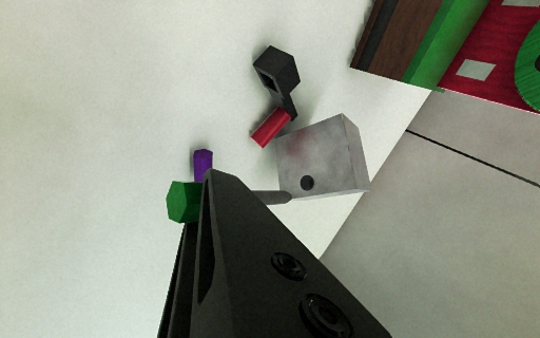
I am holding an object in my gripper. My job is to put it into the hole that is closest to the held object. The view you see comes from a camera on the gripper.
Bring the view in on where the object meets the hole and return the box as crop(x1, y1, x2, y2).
crop(230, 140, 340, 250)
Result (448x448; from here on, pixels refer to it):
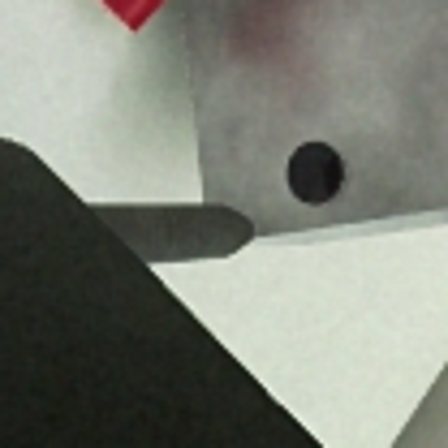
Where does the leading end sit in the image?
(243, 230)
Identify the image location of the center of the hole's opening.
(314, 172)
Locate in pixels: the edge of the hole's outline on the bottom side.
(312, 205)
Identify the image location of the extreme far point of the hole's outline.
(286, 171)
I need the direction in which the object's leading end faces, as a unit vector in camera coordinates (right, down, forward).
[0.64, 0.08, 0.77]
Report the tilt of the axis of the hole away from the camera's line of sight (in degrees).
29°
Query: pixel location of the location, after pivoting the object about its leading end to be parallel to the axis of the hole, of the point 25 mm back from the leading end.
(134, 229)
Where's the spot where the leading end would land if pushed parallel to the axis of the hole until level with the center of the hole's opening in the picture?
(308, 231)
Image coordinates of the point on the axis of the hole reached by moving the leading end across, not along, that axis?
(249, 164)
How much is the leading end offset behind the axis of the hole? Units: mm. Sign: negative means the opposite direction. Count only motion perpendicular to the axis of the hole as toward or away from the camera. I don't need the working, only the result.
0
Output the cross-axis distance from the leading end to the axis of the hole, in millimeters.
10 mm
